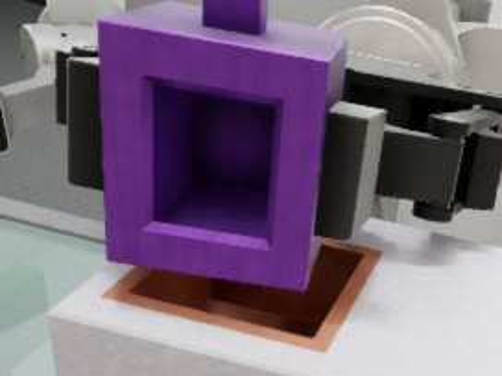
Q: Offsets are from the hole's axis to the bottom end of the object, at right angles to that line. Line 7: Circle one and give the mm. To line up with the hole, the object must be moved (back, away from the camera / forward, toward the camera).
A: Forward, toward the camera, 1.5 mm

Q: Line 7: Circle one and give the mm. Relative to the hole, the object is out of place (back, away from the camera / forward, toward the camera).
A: Back, away from the camera, 1.5 mm

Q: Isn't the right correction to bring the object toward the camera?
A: Yes

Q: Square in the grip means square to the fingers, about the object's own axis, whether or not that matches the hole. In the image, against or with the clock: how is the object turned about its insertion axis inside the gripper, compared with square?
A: against the clock

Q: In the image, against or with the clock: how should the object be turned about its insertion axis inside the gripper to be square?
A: with the clock

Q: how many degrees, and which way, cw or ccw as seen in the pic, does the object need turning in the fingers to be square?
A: 7° cw

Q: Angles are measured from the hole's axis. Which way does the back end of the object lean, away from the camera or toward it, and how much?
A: Away from the camera, 5 degrees.

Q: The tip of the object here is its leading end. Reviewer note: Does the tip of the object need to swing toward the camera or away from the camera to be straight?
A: The tip needs to swing 5° away from the camera.

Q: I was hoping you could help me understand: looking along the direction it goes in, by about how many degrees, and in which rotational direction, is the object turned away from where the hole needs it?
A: 10° counterclockwise

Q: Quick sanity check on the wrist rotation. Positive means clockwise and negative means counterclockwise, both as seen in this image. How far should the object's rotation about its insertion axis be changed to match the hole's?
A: 10°

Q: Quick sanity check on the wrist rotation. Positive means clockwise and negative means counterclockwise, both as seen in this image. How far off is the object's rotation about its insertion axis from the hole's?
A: -10°

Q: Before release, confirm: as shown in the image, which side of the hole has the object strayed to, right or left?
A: Left

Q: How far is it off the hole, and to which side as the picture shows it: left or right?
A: 4.7 mm to the left

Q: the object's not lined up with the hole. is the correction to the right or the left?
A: to the right

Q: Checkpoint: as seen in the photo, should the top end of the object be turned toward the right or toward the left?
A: left

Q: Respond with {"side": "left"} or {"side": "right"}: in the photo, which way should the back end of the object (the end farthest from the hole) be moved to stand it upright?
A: {"side": "left"}
